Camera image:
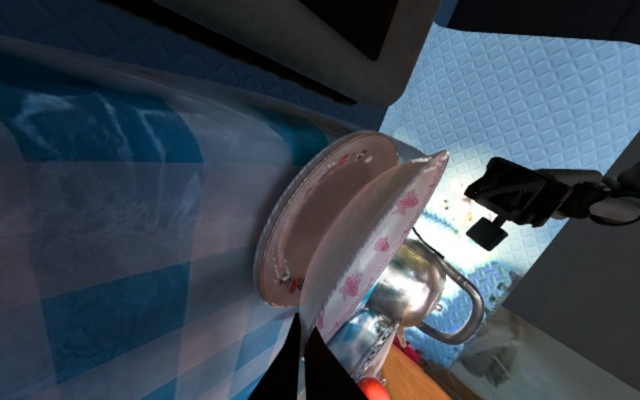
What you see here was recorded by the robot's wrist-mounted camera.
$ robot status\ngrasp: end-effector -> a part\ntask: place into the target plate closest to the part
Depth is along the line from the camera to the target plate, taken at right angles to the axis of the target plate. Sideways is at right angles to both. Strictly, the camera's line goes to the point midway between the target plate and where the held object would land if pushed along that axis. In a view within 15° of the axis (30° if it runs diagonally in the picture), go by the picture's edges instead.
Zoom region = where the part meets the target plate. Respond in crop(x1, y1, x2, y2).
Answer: crop(90, 20, 430, 360)
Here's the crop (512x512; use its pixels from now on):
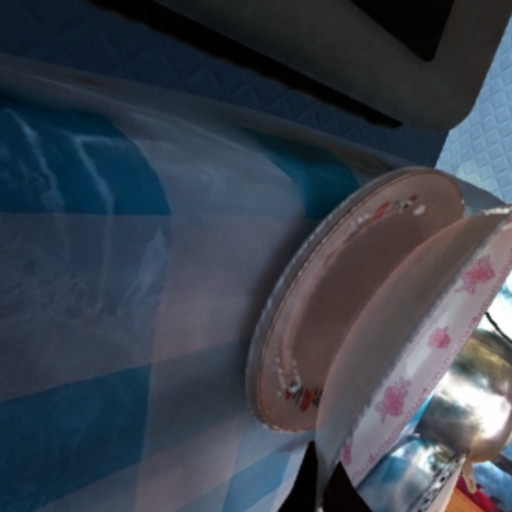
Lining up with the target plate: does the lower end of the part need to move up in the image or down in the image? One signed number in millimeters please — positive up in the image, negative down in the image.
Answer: -1.8
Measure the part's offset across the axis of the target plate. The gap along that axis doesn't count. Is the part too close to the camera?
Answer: Yes.
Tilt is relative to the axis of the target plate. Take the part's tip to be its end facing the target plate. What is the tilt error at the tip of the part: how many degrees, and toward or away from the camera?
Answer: 7° toward the camera
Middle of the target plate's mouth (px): (379, 316)
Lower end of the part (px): (389, 319)
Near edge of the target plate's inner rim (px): (311, 270)
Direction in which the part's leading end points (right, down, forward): [-0.74, -0.51, 0.44]
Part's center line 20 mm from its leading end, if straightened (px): (417, 339)
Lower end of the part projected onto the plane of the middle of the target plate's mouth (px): (375, 310)
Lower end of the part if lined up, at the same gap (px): (392, 325)
